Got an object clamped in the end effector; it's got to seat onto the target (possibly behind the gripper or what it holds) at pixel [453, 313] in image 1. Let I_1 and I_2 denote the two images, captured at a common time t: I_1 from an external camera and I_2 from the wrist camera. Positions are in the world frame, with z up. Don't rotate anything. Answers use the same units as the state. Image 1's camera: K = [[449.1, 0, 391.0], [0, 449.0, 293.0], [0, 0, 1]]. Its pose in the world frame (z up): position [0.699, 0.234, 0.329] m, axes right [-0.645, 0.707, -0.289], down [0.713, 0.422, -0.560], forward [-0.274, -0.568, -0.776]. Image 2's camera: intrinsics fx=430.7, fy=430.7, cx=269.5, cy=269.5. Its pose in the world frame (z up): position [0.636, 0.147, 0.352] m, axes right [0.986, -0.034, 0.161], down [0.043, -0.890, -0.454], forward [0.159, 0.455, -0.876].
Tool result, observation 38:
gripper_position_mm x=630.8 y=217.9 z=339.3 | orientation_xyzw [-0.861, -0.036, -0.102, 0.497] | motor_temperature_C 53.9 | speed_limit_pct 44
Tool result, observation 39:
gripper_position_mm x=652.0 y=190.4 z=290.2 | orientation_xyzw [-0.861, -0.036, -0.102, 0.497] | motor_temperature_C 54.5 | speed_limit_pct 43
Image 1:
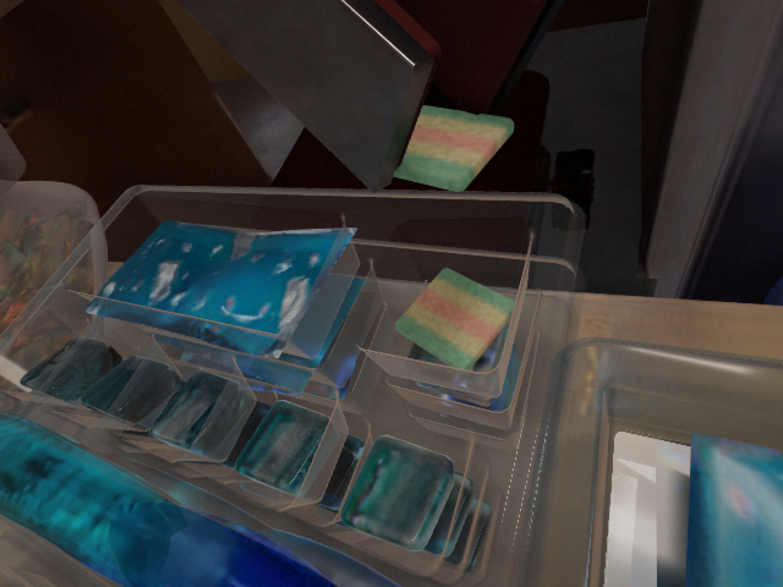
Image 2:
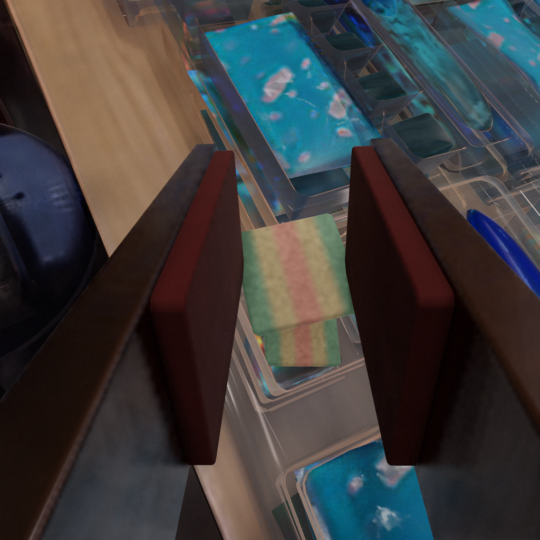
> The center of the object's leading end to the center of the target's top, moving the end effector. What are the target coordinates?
x=662.4 y=193.8 z=252.2
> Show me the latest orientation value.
[-0.861, -0.036, -0.102, 0.497]
